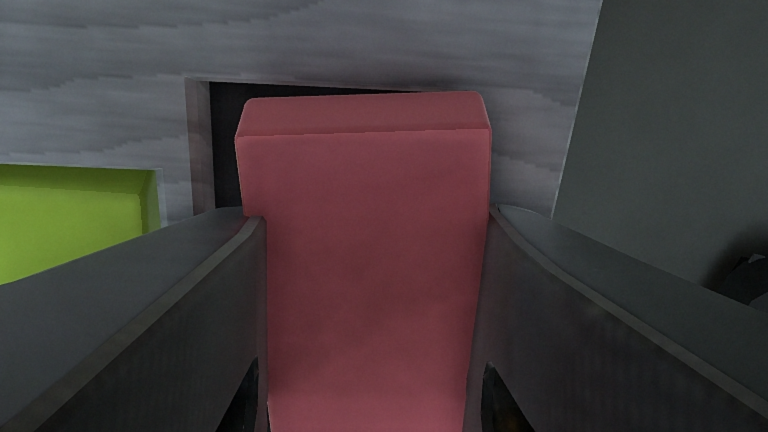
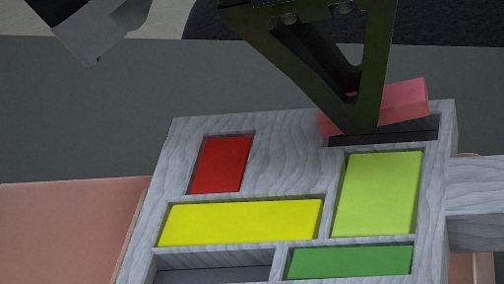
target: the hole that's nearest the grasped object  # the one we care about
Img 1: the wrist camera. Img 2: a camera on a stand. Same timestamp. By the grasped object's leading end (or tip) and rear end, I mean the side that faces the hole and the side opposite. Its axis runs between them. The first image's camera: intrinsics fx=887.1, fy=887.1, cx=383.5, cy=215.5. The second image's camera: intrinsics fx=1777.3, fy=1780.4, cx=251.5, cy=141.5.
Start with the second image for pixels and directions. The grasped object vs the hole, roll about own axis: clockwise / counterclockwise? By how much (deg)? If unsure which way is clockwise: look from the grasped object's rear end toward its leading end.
6° counterclockwise

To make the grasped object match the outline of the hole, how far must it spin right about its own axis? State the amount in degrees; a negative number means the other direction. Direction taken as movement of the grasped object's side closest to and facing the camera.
-6

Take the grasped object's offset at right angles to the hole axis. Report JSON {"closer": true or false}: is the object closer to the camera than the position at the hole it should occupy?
{"closer": false}

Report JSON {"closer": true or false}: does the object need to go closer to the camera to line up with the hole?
{"closer": true}

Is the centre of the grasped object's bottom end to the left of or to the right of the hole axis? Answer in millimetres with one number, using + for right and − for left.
-1.5

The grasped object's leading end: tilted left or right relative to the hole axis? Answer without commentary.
right

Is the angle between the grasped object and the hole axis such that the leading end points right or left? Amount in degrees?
6° right

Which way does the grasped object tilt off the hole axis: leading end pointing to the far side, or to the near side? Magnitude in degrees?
1° to the far side

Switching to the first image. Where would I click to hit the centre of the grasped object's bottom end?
(372, 308)

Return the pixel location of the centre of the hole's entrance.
(318, 299)

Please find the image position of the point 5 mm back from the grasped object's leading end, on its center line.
(372, 342)

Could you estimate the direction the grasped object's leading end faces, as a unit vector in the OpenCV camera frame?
[-0.02, -0.51, 0.86]

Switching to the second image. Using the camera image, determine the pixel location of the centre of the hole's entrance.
(381, 129)

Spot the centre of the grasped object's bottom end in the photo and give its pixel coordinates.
(375, 115)

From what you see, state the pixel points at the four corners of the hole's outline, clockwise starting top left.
(325, 119), (440, 111), (438, 139), (320, 147)

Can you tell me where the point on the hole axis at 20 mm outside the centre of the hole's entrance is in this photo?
(375, 84)

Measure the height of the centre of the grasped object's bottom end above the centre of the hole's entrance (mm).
3.5

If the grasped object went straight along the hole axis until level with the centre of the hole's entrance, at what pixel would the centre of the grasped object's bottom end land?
(376, 123)

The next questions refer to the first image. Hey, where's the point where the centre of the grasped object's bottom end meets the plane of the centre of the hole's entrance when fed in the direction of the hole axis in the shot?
(371, 283)
